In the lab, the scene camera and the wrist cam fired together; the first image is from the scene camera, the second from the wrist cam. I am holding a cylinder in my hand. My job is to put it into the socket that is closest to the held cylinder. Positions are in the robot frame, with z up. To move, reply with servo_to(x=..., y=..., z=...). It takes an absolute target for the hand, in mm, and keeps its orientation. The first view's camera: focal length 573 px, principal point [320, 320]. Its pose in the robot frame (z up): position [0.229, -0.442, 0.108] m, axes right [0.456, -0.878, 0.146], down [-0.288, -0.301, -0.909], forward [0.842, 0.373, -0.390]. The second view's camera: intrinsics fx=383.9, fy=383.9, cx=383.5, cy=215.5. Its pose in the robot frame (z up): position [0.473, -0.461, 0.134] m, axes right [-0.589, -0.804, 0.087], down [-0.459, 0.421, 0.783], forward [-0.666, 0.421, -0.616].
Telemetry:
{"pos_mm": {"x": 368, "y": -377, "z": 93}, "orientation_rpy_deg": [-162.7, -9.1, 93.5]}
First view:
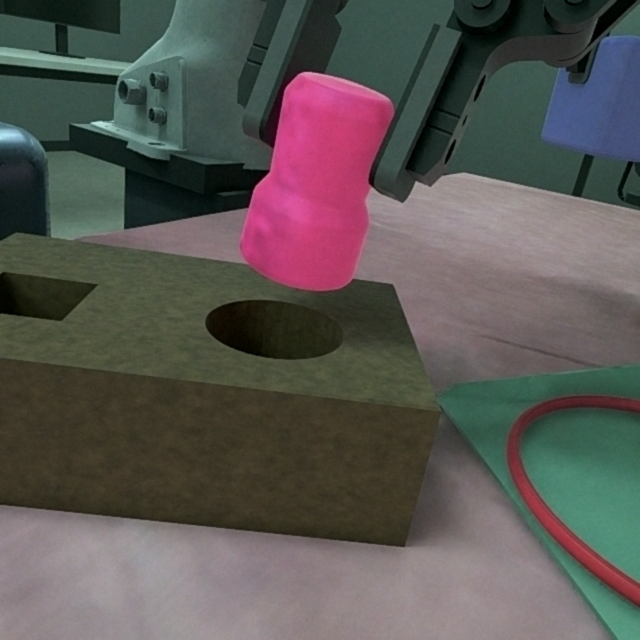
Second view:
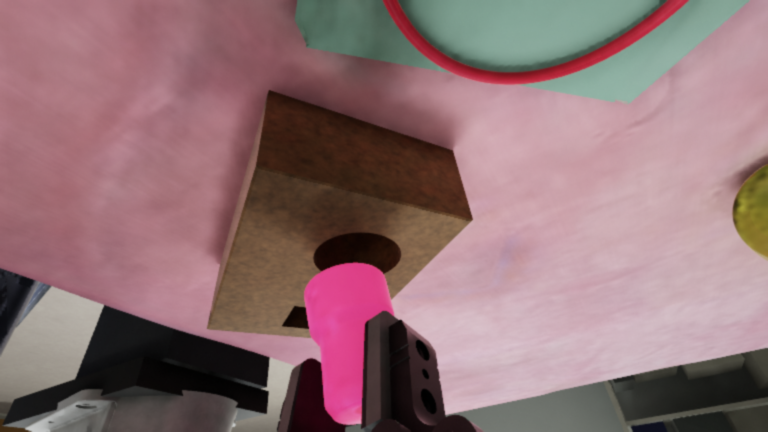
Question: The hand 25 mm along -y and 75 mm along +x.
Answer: servo_to(x=443, y=-402, z=93)
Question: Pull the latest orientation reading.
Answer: [-162.7, -9.1, 93.5]
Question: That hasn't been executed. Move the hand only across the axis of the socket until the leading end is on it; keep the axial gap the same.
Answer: servo_to(x=360, y=-378, z=93)
